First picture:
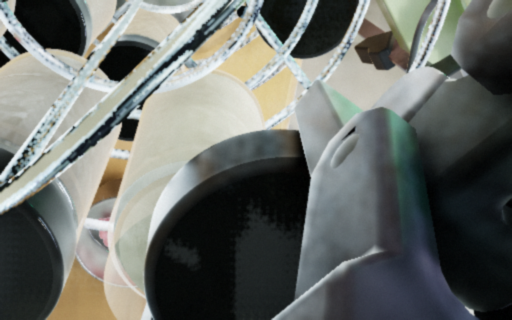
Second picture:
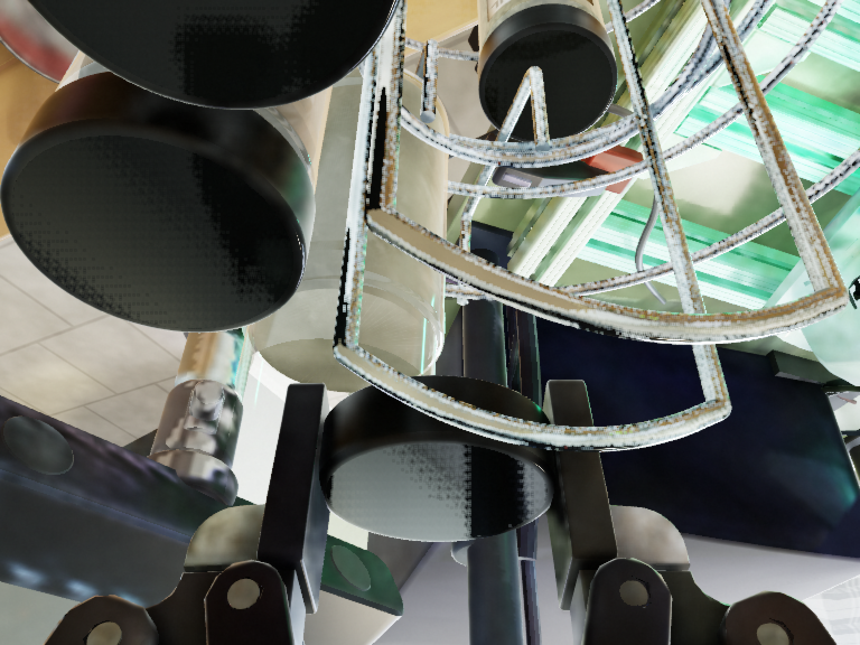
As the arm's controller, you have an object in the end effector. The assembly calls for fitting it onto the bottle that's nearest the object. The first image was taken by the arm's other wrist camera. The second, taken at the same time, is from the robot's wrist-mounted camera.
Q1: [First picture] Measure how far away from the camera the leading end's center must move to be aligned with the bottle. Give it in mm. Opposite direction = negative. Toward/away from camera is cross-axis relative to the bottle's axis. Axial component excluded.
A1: 14.6
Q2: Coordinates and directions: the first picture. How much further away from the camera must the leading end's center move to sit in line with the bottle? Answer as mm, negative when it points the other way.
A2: 14.6
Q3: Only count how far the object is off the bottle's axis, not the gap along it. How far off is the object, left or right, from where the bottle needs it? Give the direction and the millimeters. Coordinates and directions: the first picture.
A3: 14.6 mm right
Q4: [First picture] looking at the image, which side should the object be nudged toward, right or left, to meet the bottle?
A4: left
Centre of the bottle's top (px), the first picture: (201, 248)
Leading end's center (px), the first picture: (272, 241)
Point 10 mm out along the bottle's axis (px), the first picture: (201, 275)
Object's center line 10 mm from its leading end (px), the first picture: (279, 274)
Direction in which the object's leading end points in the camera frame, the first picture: [-0.09, -0.42, 0.90]
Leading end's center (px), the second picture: (437, 438)
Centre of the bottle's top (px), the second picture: (342, 346)
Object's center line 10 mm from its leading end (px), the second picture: (436, 485)
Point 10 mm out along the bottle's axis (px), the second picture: (337, 385)
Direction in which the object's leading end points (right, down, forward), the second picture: [0.01, -0.78, 0.62]
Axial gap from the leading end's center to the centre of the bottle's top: 20.7 mm
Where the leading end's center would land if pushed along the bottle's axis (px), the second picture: (438, 353)
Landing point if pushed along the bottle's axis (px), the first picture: (261, 187)
